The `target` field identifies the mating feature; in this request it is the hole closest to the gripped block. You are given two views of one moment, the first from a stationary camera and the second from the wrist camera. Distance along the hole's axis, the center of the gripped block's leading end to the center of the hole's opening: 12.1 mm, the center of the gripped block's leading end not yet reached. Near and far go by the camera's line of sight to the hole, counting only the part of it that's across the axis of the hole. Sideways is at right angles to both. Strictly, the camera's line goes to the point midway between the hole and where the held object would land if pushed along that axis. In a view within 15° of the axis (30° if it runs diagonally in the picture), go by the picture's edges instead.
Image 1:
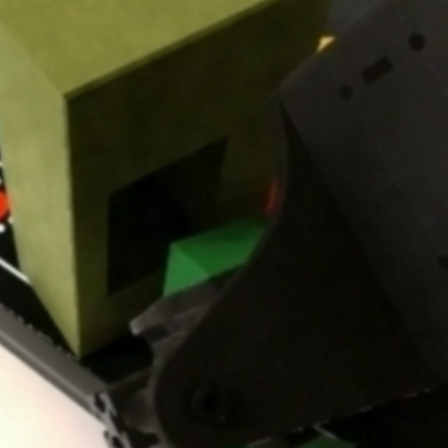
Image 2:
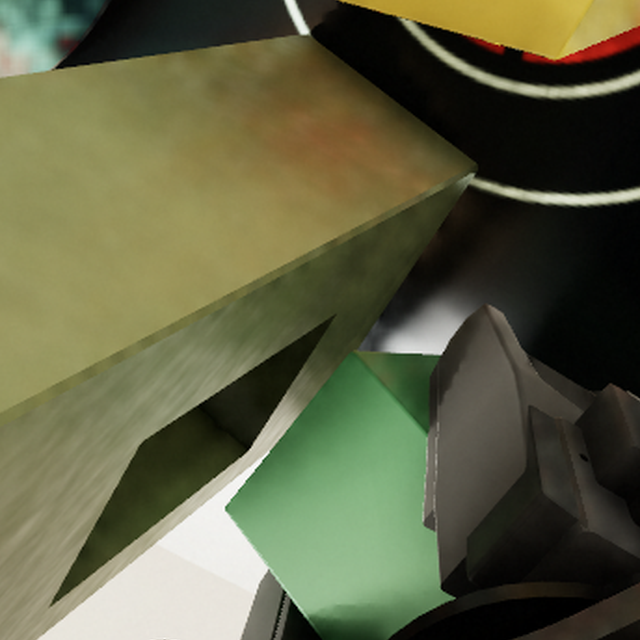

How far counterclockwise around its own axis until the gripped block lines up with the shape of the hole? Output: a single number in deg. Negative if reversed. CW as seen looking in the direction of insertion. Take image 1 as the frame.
+14.0
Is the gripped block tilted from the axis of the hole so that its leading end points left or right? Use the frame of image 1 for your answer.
Left
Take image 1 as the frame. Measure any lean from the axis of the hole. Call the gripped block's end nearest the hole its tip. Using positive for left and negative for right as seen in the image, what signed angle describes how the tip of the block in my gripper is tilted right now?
7.4°
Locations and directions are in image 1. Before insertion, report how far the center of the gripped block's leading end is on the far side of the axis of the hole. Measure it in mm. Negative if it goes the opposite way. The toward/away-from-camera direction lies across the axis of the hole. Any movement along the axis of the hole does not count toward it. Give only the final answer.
+18.8
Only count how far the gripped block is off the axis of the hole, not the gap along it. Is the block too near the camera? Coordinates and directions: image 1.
No
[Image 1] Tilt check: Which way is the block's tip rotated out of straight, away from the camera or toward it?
The tip is rotated 14.1° away from the camera.
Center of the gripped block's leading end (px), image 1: (206, 295)
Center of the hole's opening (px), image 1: (162, 223)
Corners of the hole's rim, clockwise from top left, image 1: (108, 194), (229, 133), (205, 245), (106, 297)
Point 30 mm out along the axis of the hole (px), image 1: (253, 331)
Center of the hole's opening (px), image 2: (205, 447)
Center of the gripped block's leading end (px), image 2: (368, 423)
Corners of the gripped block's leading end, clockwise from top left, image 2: (351, 347), (489, 354), (381, 479), (220, 508)
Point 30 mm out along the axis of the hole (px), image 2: (396, 616)
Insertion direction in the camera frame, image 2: [-0.77, -0.62, 0.18]
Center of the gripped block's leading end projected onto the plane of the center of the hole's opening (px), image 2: (299, 365)
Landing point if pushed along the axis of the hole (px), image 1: (174, 257)
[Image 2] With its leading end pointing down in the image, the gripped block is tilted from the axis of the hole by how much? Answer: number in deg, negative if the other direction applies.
-8.9
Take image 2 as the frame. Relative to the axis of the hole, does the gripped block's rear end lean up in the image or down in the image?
Down
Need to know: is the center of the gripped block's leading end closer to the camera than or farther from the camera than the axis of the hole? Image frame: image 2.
Farther
